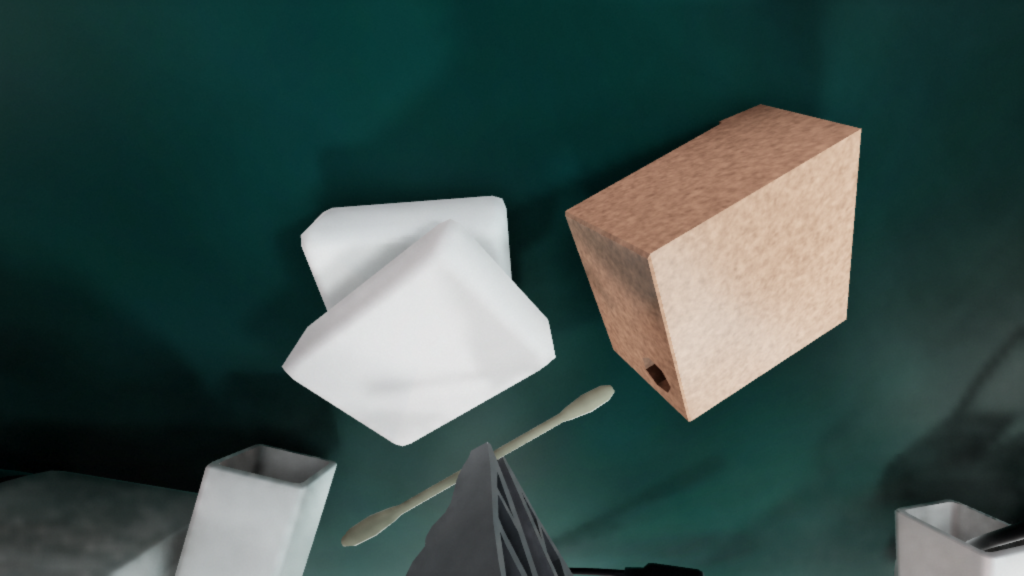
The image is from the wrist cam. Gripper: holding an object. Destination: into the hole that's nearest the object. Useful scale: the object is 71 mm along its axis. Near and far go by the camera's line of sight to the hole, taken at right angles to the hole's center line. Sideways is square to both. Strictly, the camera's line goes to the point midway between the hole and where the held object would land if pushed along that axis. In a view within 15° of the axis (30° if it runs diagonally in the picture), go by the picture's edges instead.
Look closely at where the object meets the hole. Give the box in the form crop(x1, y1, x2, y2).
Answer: crop(490, 290, 710, 510)
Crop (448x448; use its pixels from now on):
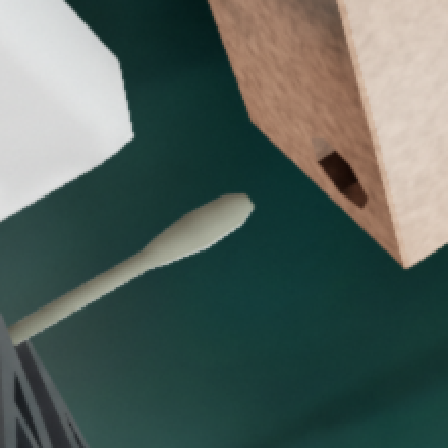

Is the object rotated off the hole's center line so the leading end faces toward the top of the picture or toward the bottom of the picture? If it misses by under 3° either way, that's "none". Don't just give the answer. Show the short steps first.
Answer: Leading end at [249, 200]
20 mm back along its center line: [101, 284]
If it were straight, that would be at [105, 290]
The difference has a component of 7.1 px toward the top of the picture
At about 9.13 px/mm, that's 7.1 / 9.13 = 0.8 mm
Its back end leans asin(0.8 / 20) = 2° that way, so its leading end points toward the bottom of the picture
Final answer: none

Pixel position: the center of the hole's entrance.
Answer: [338, 171]

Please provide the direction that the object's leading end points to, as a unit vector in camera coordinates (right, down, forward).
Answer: [0.88, -0.47, 0.08]

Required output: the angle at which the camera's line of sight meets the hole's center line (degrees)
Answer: 73

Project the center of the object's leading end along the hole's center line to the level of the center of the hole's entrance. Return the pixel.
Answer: [330, 149]
